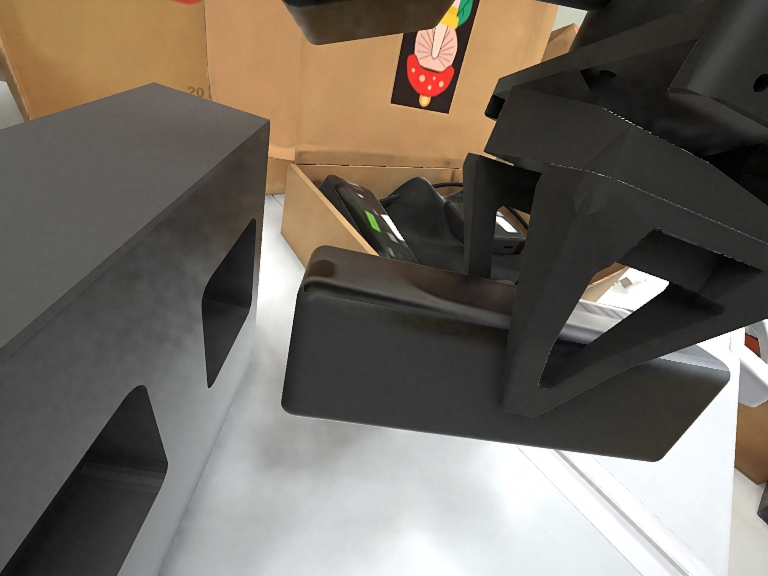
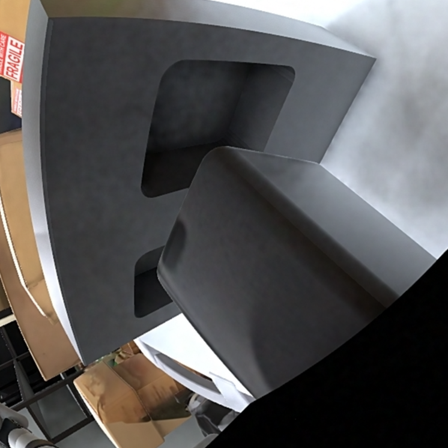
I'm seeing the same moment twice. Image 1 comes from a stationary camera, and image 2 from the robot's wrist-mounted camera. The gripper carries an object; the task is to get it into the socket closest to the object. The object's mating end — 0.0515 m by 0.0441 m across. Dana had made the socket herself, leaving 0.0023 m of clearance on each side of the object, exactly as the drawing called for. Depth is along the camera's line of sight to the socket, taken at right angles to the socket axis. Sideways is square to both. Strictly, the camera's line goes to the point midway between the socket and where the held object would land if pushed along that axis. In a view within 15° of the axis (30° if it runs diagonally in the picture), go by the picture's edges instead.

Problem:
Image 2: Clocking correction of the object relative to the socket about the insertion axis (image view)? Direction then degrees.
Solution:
CCW 15.3 deg

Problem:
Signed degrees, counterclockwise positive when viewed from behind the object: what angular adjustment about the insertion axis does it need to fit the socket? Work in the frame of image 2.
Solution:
+15.3

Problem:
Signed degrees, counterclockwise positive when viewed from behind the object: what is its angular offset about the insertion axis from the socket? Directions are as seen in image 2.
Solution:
-15.3

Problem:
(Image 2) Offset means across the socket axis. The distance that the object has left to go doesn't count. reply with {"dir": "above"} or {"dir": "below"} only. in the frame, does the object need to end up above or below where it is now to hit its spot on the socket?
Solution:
{"dir": "above"}

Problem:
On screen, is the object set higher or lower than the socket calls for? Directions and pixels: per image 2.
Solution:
lower

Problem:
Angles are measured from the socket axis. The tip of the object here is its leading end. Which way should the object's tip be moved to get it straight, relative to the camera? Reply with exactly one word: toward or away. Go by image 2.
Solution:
toward
